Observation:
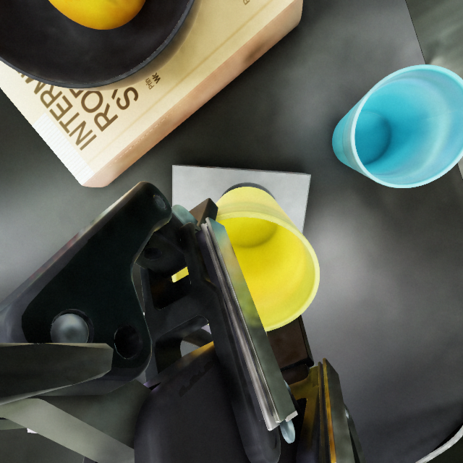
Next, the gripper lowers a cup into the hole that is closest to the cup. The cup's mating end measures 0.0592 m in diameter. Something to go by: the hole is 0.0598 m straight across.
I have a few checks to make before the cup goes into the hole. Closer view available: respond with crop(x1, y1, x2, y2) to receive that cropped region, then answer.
crop(170, 110, 320, 260)
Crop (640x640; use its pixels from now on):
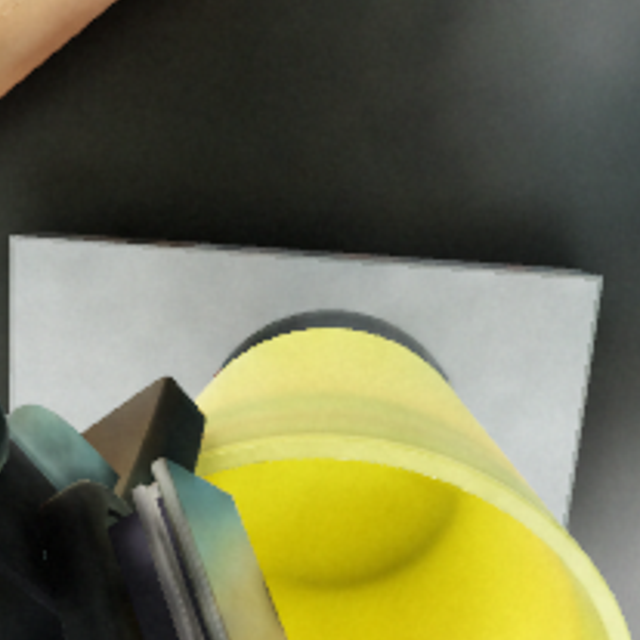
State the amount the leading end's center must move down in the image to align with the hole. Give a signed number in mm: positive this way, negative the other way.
3.1
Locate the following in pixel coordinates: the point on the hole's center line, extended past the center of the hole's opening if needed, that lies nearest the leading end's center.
[326, 479]
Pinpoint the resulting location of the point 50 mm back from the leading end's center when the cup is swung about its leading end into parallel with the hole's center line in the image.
[321, 537]
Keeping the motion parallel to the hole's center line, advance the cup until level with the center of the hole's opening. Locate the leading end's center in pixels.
[330, 428]
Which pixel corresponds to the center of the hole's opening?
[329, 441]
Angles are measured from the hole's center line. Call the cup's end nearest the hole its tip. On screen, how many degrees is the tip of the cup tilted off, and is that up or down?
10°, up
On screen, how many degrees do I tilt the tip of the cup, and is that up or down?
10°, down
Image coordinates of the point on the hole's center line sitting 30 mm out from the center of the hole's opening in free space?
[326, 472]
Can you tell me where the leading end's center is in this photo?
[327, 463]
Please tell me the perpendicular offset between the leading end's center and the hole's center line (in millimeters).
3.1 mm
